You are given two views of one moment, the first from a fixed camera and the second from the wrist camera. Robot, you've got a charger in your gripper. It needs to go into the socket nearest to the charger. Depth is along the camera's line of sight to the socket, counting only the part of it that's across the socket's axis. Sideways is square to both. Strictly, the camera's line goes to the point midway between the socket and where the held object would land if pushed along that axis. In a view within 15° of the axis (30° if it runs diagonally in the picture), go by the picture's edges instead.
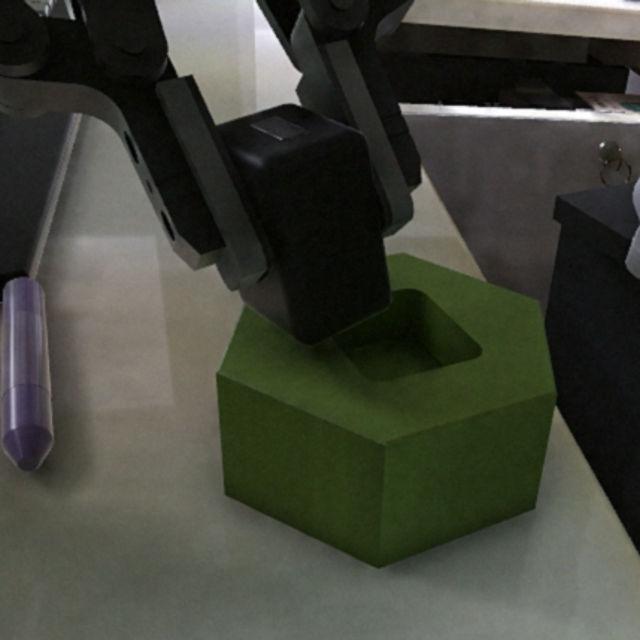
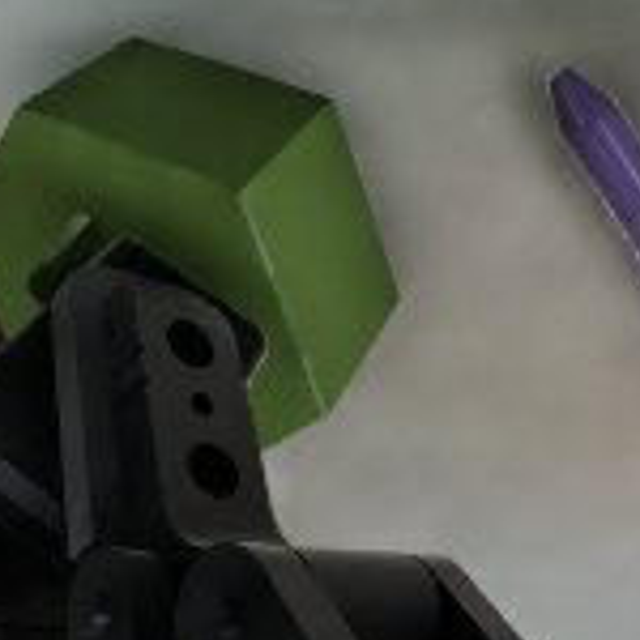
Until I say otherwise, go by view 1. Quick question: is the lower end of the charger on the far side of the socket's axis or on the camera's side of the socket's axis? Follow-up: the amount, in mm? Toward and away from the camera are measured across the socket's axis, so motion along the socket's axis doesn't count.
camera's side, 0.7 mm
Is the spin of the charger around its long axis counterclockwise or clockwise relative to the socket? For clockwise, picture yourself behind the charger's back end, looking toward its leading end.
counterclockwise
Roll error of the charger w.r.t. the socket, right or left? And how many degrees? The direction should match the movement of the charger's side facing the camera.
right, 10°
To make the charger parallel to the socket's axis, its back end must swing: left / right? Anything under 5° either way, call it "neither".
right
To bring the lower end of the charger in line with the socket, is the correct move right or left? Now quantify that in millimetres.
right, 17.7 mm
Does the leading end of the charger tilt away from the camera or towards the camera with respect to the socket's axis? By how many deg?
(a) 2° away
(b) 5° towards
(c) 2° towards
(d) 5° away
a
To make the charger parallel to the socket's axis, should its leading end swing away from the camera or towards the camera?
towards
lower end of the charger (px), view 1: (318, 307)
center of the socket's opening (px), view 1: (396, 330)
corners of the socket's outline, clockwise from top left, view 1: (305, 307), (417, 286), (490, 355), (370, 385)
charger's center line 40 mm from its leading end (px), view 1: (281, 137)
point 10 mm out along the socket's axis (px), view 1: (398, 293)
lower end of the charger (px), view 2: (170, 326)
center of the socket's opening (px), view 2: (116, 317)
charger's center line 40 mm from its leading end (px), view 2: (39, 489)
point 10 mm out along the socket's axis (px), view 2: (83, 350)
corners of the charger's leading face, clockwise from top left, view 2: (128, 226), (277, 330), (208, 416), (76, 321)
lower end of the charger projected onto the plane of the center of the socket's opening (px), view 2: (189, 306)
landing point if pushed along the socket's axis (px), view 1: (318, 329)
